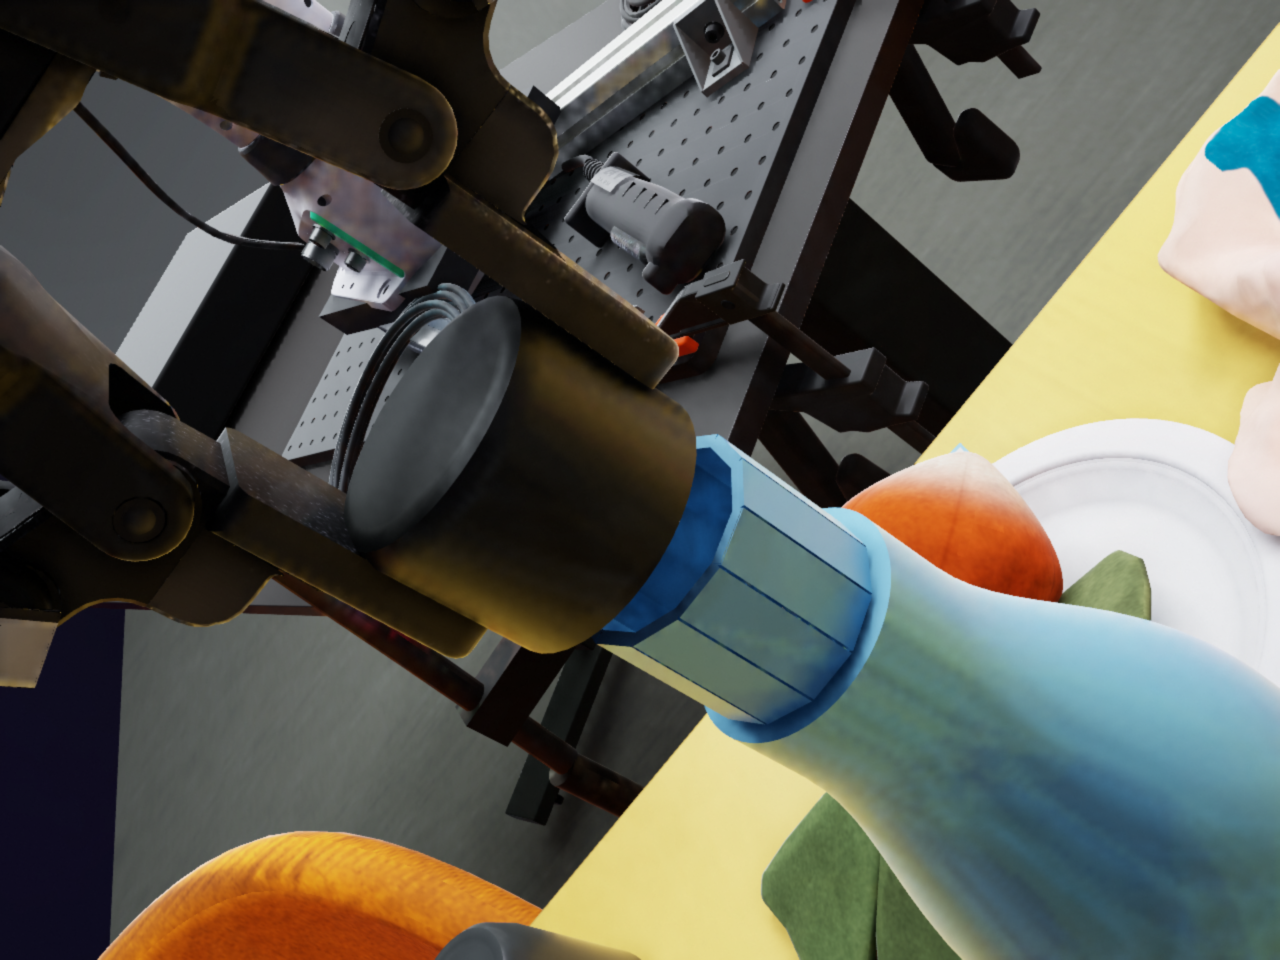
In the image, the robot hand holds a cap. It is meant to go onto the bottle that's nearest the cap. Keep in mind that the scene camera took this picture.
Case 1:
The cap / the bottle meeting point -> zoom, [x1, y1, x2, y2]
[300, 220, 800, 720]
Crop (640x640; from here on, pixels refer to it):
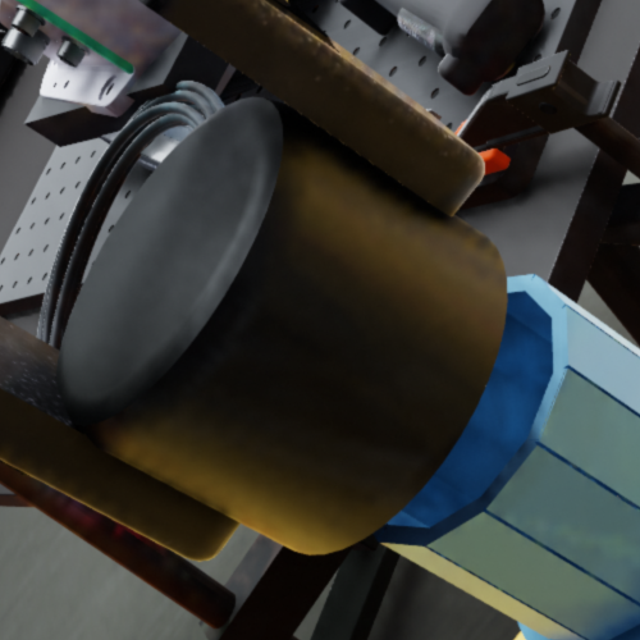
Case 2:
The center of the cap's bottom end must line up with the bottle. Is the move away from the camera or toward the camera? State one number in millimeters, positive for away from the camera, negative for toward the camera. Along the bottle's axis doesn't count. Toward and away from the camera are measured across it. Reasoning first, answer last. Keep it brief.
Leading end at (380, 386), bottle at (456, 406)
Gap along the axis ≈ 7.6 mm
Pushed straight on, it lands at (434, 420)
Its miss has a component of 10.8 px away from the camera
Scale that way ≈ 5.0 px/mm
Offset = 10.8 / 5.0 = 2.2 mm
Answer: -2.2
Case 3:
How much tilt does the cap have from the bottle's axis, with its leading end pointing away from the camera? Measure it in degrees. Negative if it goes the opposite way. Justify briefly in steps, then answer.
Leading end at (380, 386)
20 mm back along its center line: (226, 290)
If it were straight, that would be at (226, 289)
The difference has a component of 0.1 px toward the camera
At about 4.05 px/mm, that's 0.1 / 4.05 = 0.0 mm
Its rear end leans asin(0.0 / 20) = 0° that way
Answer: 0
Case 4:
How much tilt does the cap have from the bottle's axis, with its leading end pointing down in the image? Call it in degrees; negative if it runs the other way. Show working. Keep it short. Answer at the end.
Leading end at (380, 386)
20 mm back along its center line: (226, 290)
If it were straight, that would be at (226, 289)
The difference has a component of 1.6 px down in the image
At about 10.4 px/mm, that's 1.6 / 10.4 = 0.2 mm
Its rear end leans asin(0.2 / 20) = 1° that way, so its leading end points up in the image
Answer: -1
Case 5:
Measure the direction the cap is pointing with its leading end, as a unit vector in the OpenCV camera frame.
[0.73, 0.48, 0.49]
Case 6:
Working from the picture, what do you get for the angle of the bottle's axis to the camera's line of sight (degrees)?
59°
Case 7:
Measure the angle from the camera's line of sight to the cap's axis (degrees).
61°
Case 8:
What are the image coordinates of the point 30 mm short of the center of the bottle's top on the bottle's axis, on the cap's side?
(228, 260)
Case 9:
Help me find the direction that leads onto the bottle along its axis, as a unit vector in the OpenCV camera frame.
[0.72, 0.48, 0.49]
